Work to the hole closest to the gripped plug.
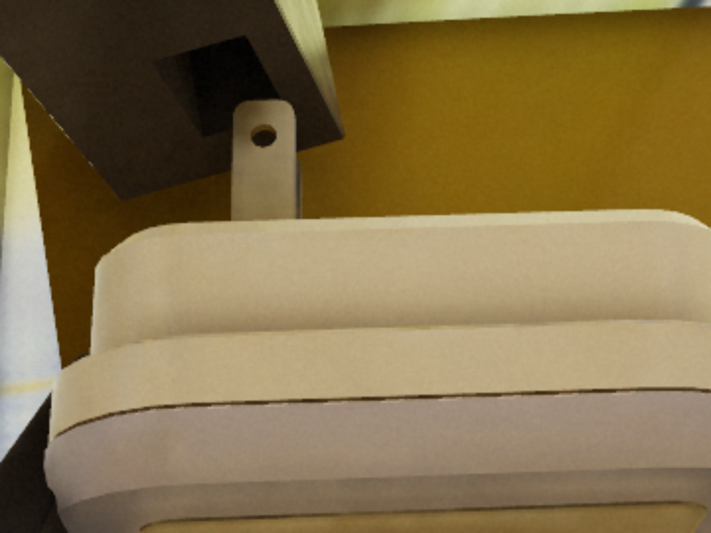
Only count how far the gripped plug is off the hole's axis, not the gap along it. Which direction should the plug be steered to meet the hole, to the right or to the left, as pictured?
It should be steered to the left.
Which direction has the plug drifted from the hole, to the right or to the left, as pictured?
It has drifted to the right.
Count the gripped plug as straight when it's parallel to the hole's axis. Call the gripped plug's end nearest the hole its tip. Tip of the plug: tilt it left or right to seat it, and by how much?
Left by 10°
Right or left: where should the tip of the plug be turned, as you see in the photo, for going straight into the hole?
left
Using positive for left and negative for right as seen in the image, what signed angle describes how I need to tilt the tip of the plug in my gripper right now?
10°
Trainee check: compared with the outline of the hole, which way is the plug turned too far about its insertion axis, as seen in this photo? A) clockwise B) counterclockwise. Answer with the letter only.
A
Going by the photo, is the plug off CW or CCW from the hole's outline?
It's off 11° CW.
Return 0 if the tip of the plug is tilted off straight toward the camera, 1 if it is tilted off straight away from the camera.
0
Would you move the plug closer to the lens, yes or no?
Yes
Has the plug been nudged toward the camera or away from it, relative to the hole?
Away from it
